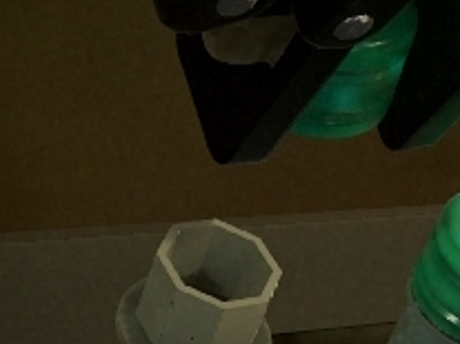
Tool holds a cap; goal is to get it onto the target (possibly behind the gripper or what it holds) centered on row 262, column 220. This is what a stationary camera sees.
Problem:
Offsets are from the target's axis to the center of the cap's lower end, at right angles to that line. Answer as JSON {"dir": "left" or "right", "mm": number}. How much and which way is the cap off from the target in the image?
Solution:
{"dir": "right", "mm": 2}
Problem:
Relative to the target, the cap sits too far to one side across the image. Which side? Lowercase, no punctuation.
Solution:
right
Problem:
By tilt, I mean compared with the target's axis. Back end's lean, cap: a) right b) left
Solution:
b
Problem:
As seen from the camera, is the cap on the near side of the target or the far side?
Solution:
far
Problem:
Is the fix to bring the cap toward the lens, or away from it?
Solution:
Toward the lens, 3 mm.
